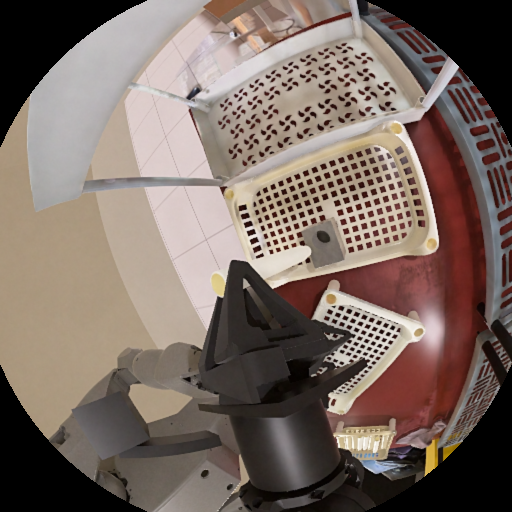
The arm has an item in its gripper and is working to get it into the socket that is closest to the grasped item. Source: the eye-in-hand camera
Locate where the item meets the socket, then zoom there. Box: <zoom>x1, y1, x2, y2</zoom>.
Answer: <zoom>250, 190, 350, 290</zoom>
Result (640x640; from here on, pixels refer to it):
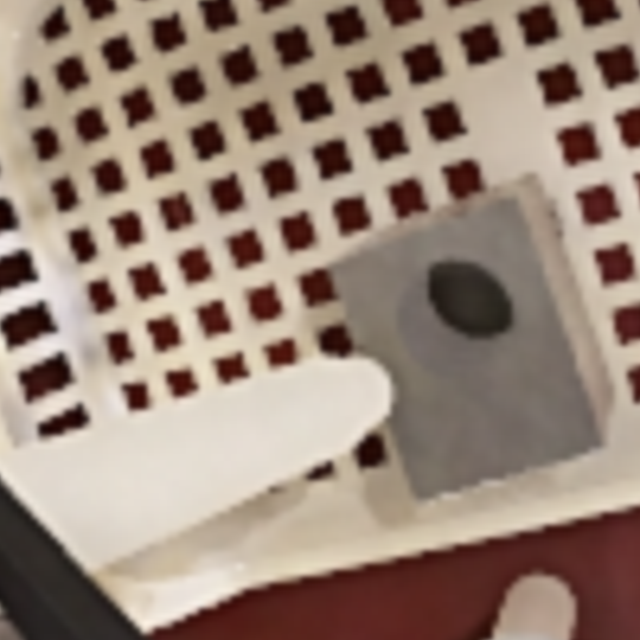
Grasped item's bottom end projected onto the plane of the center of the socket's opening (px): (376, 372)
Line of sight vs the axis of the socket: 15°
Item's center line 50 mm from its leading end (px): (231, 442)
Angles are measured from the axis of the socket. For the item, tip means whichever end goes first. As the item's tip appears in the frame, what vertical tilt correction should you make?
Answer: Tip tilted up
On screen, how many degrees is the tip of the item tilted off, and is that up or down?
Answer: 3°, down
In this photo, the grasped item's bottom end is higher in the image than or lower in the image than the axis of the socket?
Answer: Lower
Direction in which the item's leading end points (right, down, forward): [0.64, -0.19, 0.74]
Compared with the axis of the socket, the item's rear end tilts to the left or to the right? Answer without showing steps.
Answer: Left
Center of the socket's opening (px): (454, 320)
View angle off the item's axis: 27°
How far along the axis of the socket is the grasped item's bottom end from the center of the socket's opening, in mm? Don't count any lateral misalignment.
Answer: Hard to tell from nearly end-on: probably 2 to 29 mm. A side view would settle it.
